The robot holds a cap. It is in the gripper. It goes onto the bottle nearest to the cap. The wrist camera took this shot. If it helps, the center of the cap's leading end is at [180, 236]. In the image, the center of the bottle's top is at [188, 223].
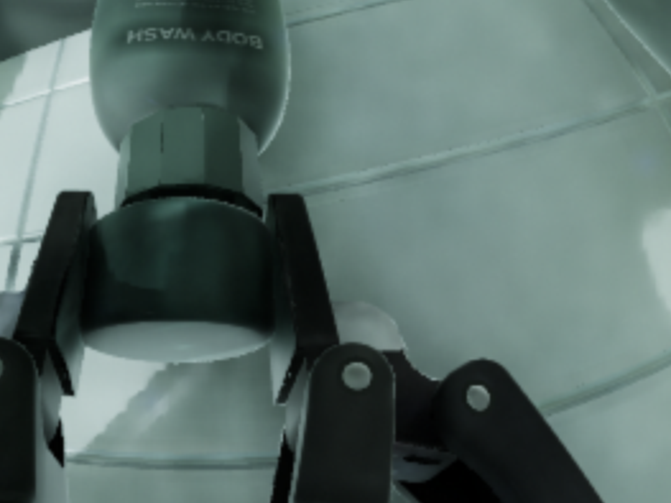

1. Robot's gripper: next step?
Move the cap 1.7 mm to the right and 2.4 mm away from the viewer. Then push it straight on.
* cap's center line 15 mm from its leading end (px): [179, 304]
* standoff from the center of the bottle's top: 4.4 mm
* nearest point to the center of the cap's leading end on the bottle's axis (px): [188, 241]
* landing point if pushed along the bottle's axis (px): [180, 218]
